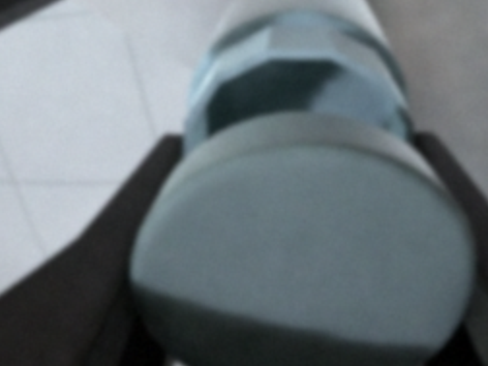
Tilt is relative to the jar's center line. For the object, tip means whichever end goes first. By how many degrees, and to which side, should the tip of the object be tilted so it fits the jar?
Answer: 2° to the right
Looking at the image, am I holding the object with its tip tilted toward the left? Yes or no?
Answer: Yes
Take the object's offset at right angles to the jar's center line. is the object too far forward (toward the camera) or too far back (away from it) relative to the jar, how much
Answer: too far back, 10 mm
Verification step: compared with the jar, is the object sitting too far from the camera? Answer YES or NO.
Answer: YES
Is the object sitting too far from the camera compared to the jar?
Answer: Yes
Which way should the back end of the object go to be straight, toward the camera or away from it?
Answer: Away from the camera, by 10°.
